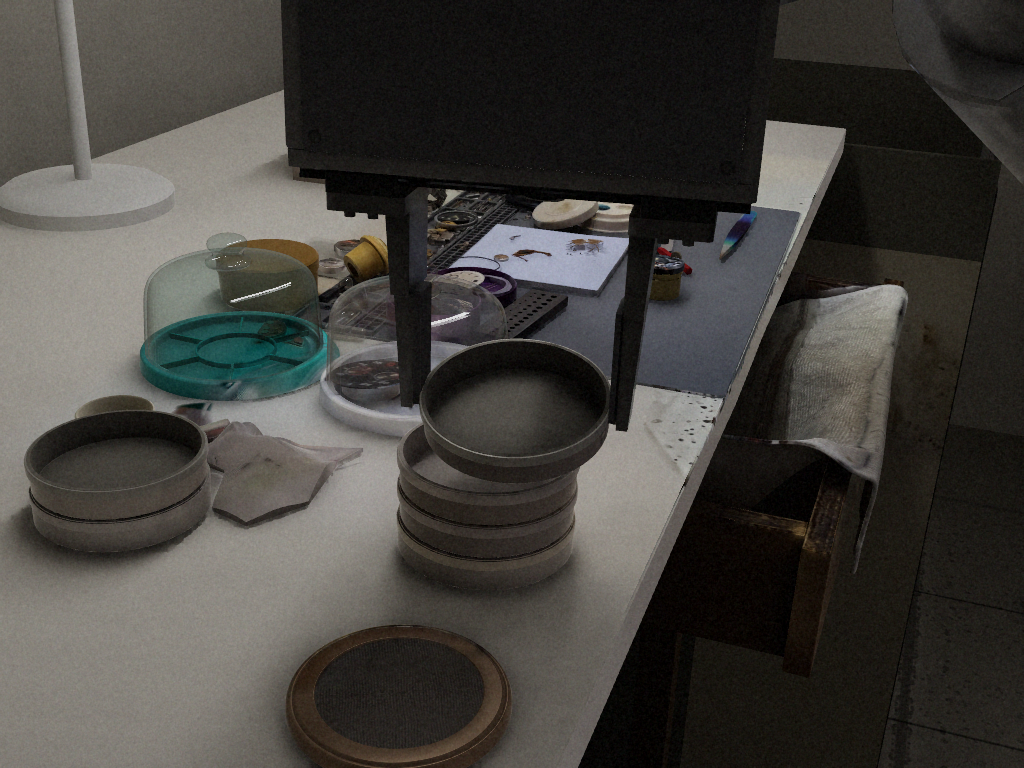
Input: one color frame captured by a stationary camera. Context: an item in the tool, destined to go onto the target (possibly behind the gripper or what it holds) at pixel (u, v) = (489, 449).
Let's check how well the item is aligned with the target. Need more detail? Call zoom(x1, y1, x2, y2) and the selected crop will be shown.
zoom(260, 190, 740, 670)
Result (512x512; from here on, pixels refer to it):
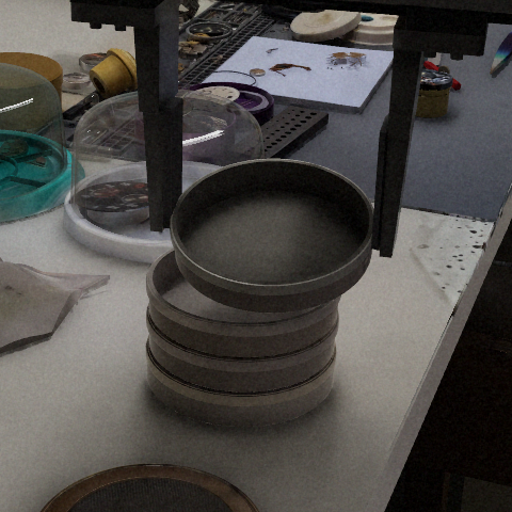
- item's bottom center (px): (273, 248)
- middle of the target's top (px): (244, 276)
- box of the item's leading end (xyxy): [175, 189, 371, 314]
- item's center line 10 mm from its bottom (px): (273, 224)
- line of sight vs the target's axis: 61.9°
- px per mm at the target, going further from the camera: 1.3
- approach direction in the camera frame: [-0.03, 0.91, 0.42]
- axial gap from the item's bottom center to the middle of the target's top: 1.65 cm
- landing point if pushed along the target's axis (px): (271, 290)

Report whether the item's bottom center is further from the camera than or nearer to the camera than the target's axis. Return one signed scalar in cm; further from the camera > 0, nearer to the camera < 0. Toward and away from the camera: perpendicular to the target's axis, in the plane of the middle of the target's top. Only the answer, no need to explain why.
-0.97

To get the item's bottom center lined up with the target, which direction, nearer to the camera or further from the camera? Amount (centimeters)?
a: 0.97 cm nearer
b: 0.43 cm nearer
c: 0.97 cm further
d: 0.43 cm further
c

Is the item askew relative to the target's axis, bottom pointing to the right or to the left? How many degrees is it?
2.8° right

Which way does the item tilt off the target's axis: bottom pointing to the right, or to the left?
right

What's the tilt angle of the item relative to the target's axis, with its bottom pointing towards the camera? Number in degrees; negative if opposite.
-12.7

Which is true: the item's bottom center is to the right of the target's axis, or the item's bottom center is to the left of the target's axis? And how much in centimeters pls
0.97 cm right

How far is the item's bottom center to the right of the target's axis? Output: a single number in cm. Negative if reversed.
0.97
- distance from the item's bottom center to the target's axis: 1.37 cm
